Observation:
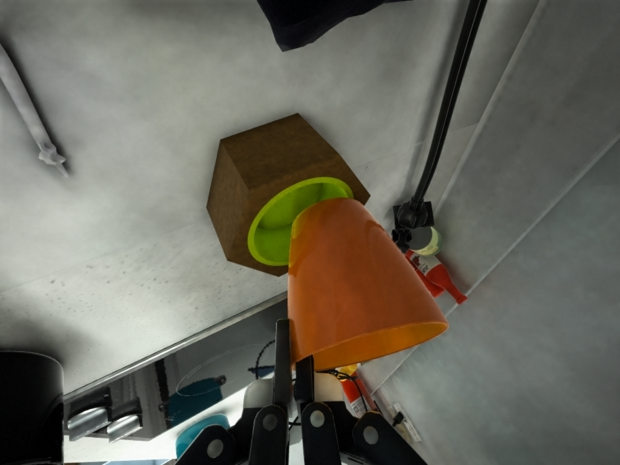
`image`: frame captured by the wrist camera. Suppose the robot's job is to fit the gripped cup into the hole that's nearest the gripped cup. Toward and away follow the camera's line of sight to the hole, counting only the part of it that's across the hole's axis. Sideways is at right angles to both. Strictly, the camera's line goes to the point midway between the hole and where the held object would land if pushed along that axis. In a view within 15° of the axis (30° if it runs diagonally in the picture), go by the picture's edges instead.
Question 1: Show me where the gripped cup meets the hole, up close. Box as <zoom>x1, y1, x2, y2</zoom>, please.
<zoom>160, 30, 510, 380</zoom>
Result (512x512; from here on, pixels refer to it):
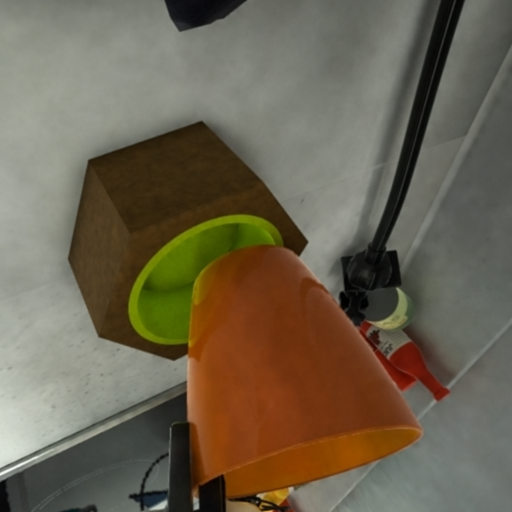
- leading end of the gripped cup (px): [247, 280]
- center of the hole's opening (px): [211, 287]
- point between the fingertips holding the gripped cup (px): [195, 435]
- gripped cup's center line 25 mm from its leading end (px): [262, 328]
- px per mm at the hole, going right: 2.2
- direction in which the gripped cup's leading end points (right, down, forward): [-0.21, -0.81, 0.55]
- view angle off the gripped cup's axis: 56 degrees
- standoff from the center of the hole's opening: 7.3 mm
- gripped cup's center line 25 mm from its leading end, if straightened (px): [278, 321]
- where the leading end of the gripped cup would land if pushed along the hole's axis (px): [239, 270]
